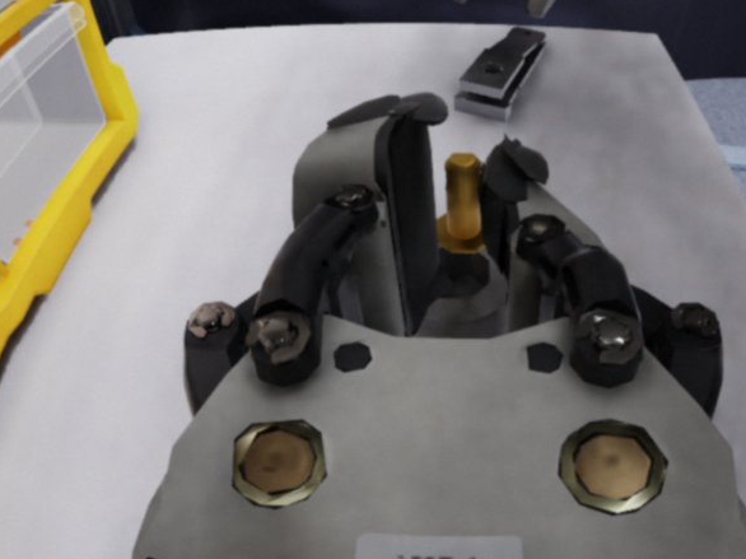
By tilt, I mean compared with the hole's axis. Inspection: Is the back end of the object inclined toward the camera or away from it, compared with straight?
The back end is inclined 3° away from the camera.
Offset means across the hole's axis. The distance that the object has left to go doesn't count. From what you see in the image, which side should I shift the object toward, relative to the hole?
The left
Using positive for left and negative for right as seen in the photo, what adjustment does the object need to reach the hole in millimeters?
+2.6 mm
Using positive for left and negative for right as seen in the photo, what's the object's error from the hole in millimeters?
-2.6 mm
